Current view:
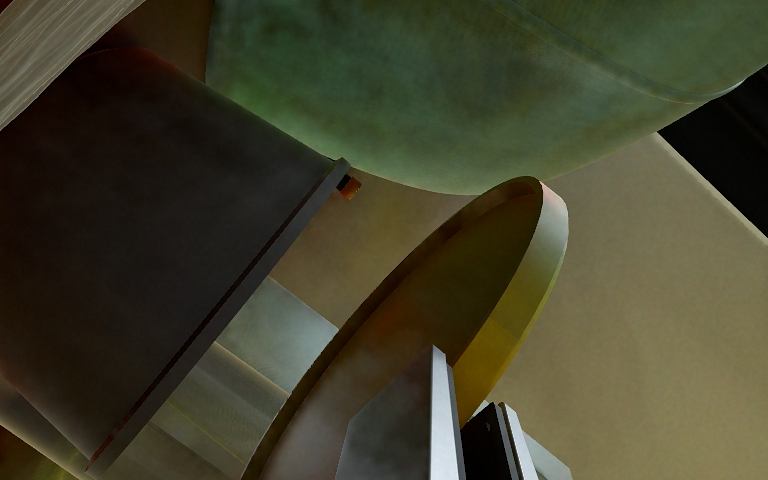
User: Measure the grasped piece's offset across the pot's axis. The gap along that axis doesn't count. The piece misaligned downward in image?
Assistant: No
